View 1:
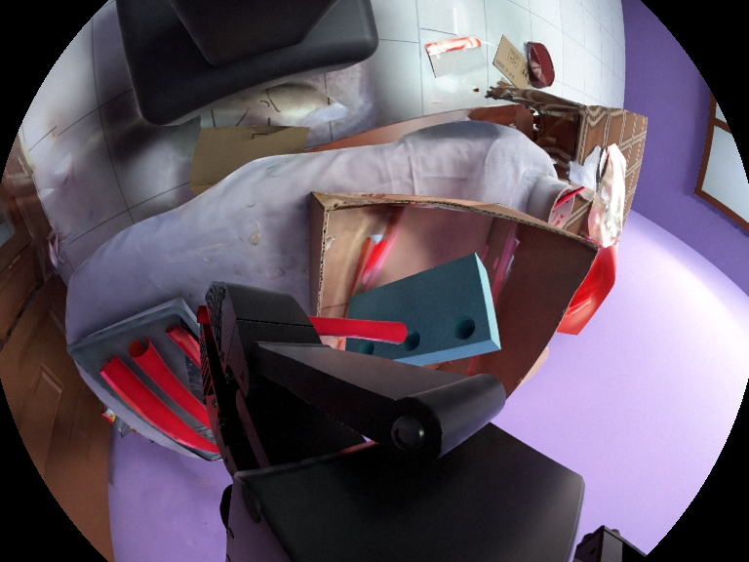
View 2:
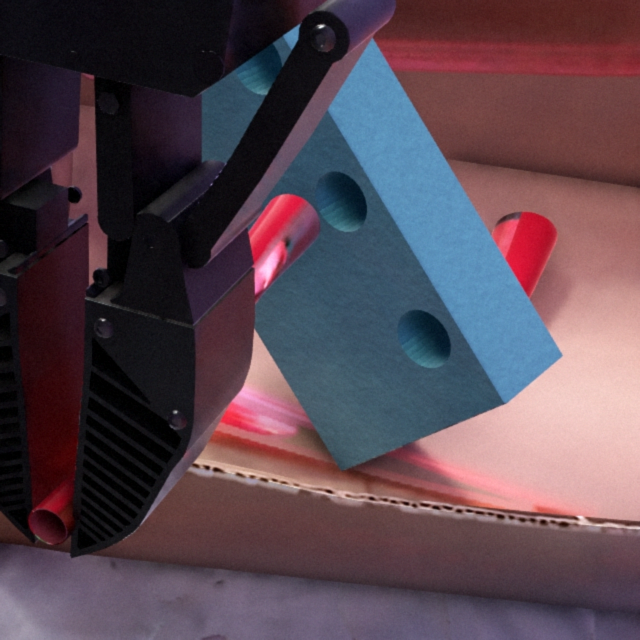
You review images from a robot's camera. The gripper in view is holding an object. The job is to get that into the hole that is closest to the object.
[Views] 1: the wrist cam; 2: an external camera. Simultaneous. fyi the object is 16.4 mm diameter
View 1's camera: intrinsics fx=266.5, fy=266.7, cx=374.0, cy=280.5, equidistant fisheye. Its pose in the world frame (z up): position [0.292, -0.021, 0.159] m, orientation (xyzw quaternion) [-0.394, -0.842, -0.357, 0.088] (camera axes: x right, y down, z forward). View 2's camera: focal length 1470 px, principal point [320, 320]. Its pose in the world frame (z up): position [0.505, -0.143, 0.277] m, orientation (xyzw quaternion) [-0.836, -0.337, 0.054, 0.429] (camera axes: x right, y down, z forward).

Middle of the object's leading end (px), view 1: [398, 333]
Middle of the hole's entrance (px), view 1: [410, 340]
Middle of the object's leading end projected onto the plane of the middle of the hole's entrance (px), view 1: [412, 340]
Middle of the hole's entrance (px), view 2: [340, 201]
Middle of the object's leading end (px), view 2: [293, 220]
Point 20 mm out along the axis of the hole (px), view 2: [296, 227]
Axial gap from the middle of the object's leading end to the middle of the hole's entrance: 2.04 cm
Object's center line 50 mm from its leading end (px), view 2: [221, 314]
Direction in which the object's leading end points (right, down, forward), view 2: [0.34, -0.52, 0.79]
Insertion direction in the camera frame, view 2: [0.61, -0.41, 0.68]
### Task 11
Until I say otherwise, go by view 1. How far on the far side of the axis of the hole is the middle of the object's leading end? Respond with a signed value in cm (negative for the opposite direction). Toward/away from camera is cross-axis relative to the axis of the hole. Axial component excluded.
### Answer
-0.20
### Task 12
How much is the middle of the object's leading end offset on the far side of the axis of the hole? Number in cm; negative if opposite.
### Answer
-0.20
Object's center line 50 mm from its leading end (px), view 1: [342, 329]
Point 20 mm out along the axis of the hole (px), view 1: [396, 333]
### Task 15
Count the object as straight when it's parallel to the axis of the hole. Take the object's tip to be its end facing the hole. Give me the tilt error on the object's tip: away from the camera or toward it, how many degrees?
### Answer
Toward the camera, 4°
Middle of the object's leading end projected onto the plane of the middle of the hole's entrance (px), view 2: [338, 194]
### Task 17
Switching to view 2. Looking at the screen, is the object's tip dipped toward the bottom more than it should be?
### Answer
No
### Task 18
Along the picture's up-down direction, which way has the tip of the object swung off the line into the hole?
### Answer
Upward
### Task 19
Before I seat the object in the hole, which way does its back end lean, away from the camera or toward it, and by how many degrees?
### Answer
Toward the camera, by 13 degrees.
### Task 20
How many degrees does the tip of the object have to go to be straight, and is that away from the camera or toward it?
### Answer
13°, toward the camera
